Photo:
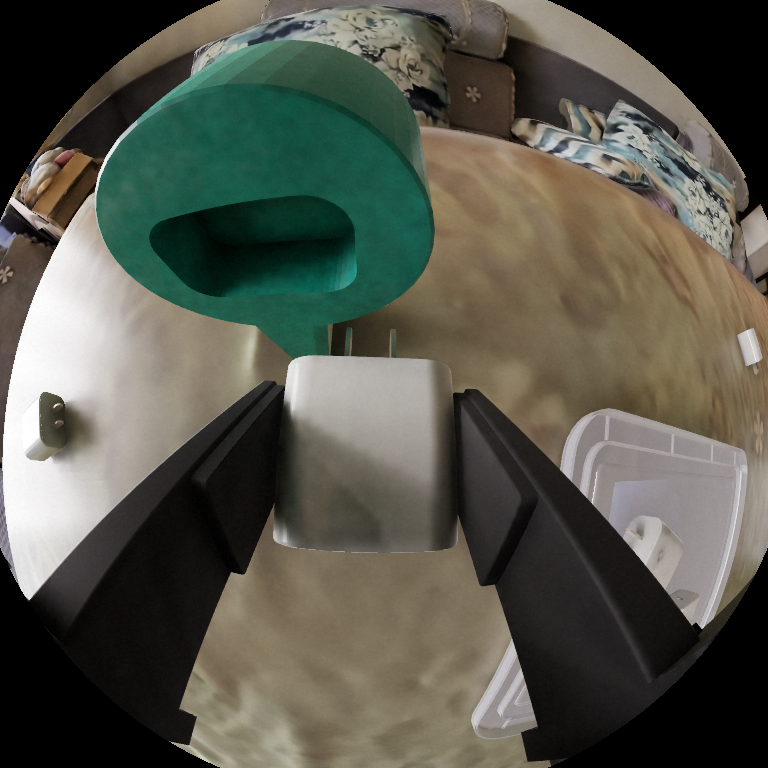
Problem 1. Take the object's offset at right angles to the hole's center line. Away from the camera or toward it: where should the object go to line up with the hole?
Toward it
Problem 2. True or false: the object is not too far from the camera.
False
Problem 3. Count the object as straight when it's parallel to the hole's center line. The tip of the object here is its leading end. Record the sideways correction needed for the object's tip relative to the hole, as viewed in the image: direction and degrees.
Left, 2°
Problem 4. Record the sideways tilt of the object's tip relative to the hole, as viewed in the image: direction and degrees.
Right, 2°
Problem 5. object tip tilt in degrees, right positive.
2
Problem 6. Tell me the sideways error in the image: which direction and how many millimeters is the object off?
Right, 33.1 mm
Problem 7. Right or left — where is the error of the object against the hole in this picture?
Right
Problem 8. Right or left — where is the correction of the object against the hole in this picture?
Left
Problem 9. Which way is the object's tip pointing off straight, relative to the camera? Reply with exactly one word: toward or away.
away
